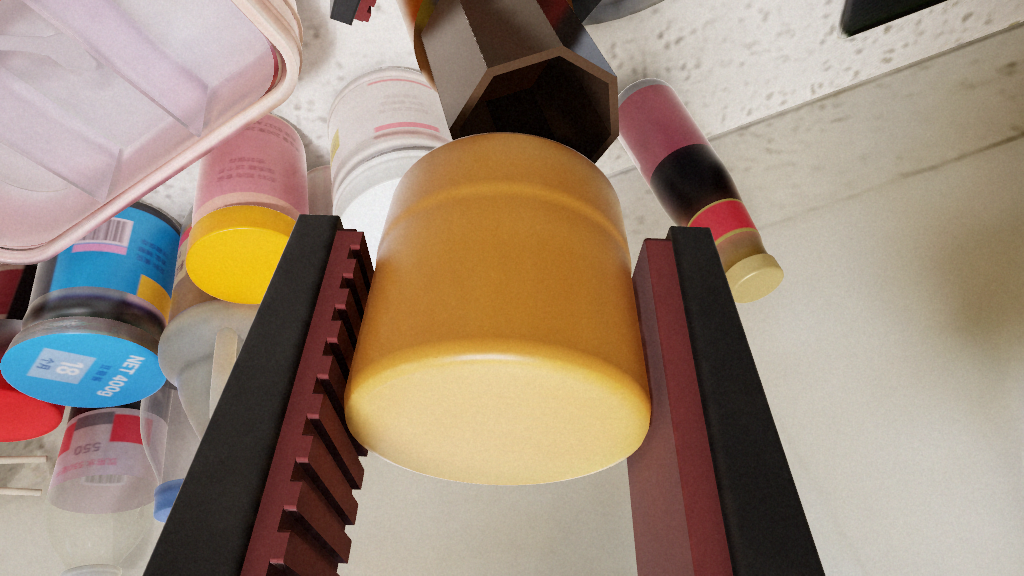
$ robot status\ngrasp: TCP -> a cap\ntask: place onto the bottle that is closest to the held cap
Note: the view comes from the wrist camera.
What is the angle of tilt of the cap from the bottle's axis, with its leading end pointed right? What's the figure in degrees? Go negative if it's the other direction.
15
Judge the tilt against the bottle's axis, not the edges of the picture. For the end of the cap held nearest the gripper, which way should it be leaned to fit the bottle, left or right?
right
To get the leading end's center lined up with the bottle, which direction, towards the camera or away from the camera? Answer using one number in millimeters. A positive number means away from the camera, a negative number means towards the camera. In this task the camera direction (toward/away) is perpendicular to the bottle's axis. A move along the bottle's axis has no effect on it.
-1.0
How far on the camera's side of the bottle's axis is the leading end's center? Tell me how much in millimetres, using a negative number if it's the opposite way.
-1.0
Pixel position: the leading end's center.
(506, 225)
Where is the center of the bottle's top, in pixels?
(538, 133)
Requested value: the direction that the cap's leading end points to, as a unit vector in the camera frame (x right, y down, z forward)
[0.02, -0.78, 0.62]
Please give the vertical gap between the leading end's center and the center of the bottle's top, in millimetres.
14.8
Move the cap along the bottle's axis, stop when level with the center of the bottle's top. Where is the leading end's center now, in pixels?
(484, 160)
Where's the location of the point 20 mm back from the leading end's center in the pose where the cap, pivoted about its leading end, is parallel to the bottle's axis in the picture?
(543, 338)
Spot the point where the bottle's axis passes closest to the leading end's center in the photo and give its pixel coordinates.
(566, 196)
